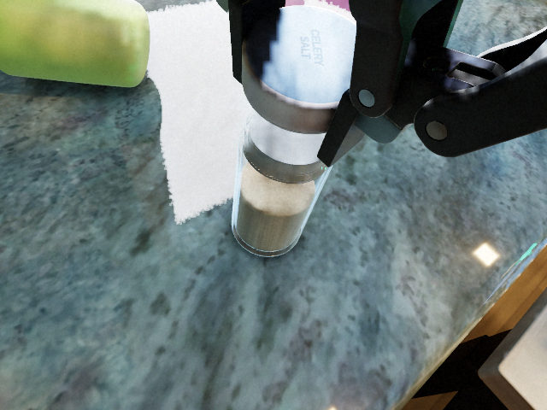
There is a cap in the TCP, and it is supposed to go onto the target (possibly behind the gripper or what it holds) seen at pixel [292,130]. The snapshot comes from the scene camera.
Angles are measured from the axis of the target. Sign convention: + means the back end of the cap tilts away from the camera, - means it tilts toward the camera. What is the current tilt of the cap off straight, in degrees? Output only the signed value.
-12.2
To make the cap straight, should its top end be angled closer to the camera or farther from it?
It should be angled farther from the camera.
